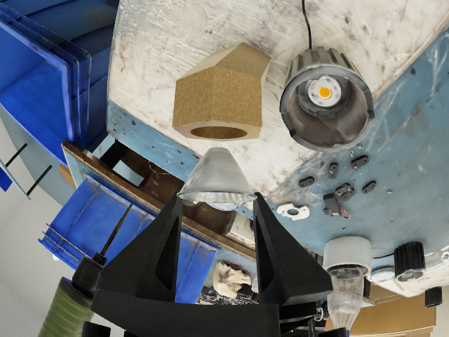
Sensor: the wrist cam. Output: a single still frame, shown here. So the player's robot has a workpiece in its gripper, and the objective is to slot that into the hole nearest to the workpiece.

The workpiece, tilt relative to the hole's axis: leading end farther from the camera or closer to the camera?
Farther
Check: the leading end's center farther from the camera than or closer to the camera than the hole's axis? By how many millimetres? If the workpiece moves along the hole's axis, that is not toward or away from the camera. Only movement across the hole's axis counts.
Unclear from this view: somewhere between 1.0 mm closer and 12.0 mm farther. I'd look again from closer, or from another side.
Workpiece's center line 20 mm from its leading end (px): (217, 181)
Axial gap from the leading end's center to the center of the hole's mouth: 11.3 mm
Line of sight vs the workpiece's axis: 70°
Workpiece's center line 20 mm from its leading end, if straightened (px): (217, 181)
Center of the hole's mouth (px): (218, 133)
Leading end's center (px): (218, 150)
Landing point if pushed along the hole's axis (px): (219, 133)
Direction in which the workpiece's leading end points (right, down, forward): [0.03, -0.96, 0.27]
